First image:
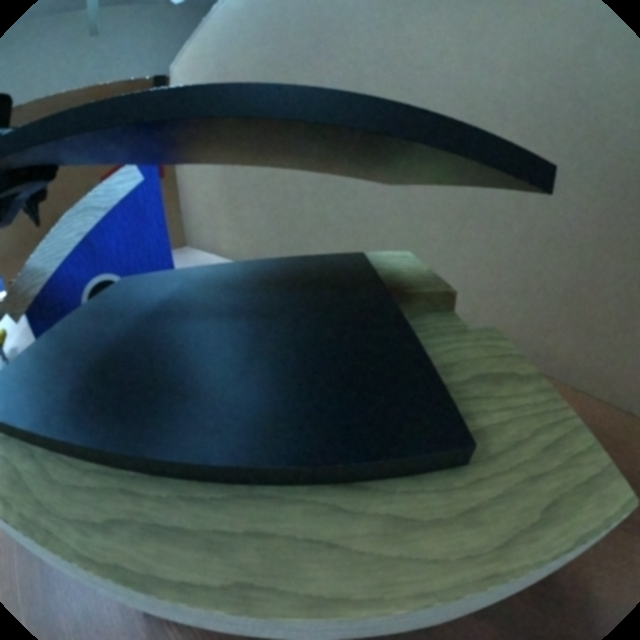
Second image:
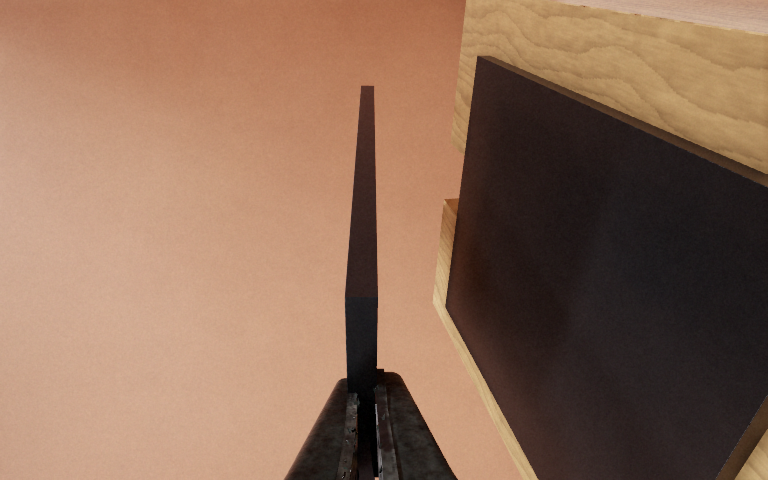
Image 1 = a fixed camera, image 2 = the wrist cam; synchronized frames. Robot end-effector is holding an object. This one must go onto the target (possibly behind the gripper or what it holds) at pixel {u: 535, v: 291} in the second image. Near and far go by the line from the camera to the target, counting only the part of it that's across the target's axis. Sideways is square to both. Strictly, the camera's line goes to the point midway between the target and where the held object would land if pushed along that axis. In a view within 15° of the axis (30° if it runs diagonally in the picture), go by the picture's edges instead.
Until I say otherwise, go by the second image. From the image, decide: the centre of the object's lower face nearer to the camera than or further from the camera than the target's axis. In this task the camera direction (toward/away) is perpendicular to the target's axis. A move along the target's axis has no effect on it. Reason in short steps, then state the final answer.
The second image: leading end at (373, 310), target at (535, 291)
The first image: leading end at (226, 155), target at (183, 310)
Let g be the gap along the axis, d the offset away from the second image's camera, and s the offset downward in the second image
s ≈ 0.4 mm
In the second image it looks 50.8 mm out along the axis: 0.87 g + 0.48 d = 50.8
In the first image it looks 22.2 mm across the axis (right is positive): 0.98 d - 0.17 s = 22.2
Solving: g = 45.9 mm, d = 22.7 mm
So: further
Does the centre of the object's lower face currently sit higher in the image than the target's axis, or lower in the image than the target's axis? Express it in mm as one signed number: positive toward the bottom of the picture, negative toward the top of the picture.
+0.4
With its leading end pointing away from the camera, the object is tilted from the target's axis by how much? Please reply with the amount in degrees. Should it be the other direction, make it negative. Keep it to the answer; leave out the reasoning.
-10
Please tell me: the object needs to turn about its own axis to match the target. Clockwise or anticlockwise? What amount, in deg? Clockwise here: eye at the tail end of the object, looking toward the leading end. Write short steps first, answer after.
Across its leading end, its midline runs from (372, 424) to (375, 145)
Matched to the target, that would run from (372, 426) to (375, 144)
So it's rolled about 1° clockwise
So: 1° anticlockwise
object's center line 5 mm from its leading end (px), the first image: (228, 140)
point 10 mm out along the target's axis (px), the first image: (175, 280)
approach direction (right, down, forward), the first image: [0.06, 0.89, 0.45]
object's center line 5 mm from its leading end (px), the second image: (357, 310)
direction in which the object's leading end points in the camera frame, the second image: [1.00, 0.01, 0.03]
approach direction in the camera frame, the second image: [0.97, -0.08, 0.21]
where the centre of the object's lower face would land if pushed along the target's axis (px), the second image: (502, 296)
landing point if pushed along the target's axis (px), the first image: (244, 289)
